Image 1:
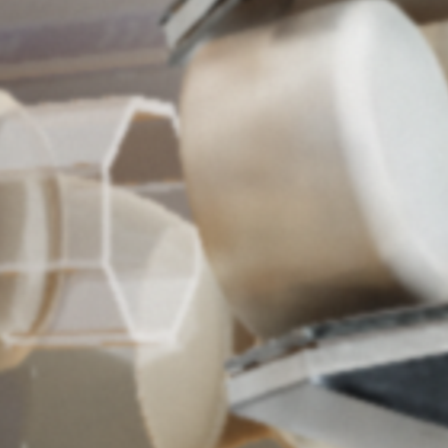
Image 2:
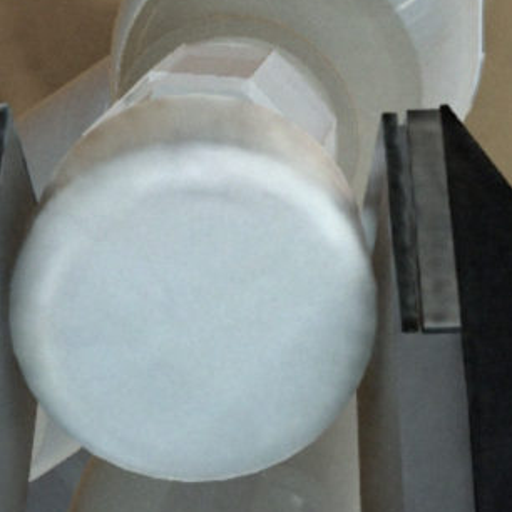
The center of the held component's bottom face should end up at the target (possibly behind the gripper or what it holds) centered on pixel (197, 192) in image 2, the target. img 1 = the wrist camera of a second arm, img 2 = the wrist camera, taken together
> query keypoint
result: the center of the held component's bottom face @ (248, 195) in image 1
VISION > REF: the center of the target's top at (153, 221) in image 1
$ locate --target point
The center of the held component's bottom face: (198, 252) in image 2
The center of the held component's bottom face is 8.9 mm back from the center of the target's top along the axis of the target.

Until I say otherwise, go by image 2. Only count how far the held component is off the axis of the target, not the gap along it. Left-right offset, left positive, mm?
-2.1 mm
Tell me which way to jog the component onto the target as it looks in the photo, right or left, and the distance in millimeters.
Left, 2.1 millimeters
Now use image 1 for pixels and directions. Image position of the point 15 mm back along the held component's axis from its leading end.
(392, 155)
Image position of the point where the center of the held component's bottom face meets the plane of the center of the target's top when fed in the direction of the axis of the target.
(165, 201)
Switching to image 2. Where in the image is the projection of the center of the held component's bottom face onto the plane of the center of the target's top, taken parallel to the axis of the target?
(217, 221)
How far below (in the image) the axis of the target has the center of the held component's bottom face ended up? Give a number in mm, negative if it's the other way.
+3.1
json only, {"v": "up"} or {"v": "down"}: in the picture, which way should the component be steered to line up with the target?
{"v": "up"}
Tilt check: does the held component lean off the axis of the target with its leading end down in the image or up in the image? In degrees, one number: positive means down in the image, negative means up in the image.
+1
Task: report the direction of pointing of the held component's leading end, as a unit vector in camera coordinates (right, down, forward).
[0.03, -0.35, 0.94]
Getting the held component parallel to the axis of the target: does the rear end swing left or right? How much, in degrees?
Left, 11°
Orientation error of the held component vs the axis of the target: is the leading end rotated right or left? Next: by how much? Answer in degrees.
Left, 11°
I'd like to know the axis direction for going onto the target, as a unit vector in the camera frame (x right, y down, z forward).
[0.23, -0.36, 0.90]
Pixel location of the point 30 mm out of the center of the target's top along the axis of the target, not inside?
(111, 311)
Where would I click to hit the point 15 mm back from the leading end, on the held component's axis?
(191, 315)
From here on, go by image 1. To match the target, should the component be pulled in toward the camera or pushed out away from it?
Pulled in
